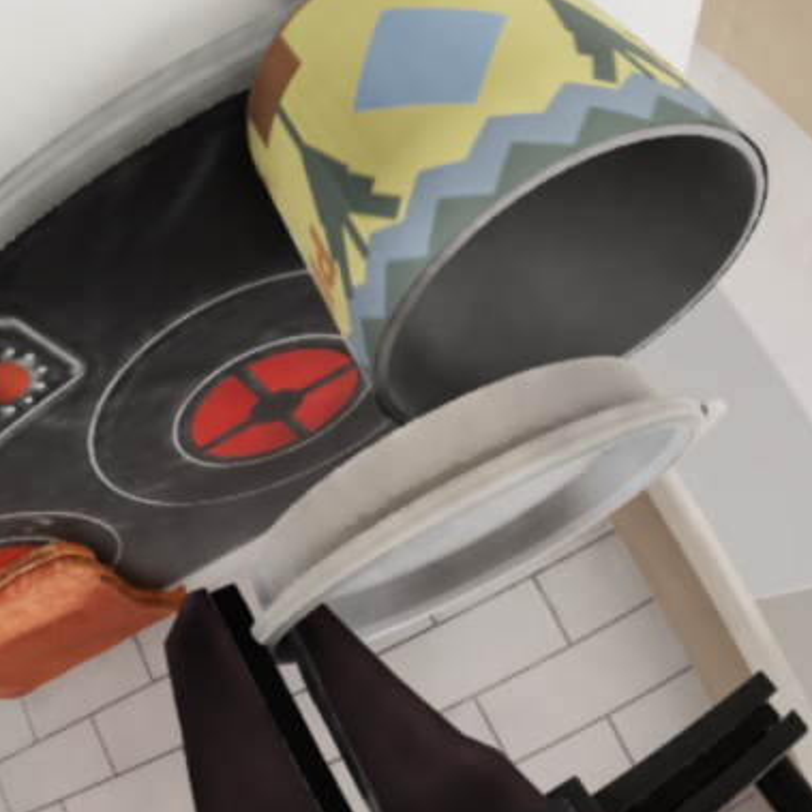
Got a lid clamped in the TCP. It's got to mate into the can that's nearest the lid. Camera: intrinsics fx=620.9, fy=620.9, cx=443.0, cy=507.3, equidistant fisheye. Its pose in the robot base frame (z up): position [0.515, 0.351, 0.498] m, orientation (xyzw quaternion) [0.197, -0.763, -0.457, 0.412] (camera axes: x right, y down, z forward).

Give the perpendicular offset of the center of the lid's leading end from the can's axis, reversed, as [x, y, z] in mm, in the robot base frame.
[-10.3, -26.6, 0.0]
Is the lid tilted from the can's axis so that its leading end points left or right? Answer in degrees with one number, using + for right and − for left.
0
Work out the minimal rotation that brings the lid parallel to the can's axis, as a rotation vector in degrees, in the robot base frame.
[0, 0, 0]
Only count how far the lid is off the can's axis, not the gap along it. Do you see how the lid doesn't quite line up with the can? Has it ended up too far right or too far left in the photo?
It's ended up too far left.
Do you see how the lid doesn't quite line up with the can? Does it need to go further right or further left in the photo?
It needs to go further right.
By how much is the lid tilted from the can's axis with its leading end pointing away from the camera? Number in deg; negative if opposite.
0
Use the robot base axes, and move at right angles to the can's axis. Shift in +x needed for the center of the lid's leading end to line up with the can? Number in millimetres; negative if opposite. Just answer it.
-10.3
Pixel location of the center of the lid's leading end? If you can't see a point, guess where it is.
(454,491)
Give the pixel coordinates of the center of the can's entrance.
(586,302)
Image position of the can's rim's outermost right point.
(754,208)
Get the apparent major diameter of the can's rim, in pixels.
429 px
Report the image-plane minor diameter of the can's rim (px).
188 px
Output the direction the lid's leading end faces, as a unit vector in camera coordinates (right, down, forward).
[-0.46, -0.86, 0.24]
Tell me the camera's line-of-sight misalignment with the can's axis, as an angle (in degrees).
66°
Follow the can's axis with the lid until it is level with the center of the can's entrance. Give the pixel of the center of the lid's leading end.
(410,409)
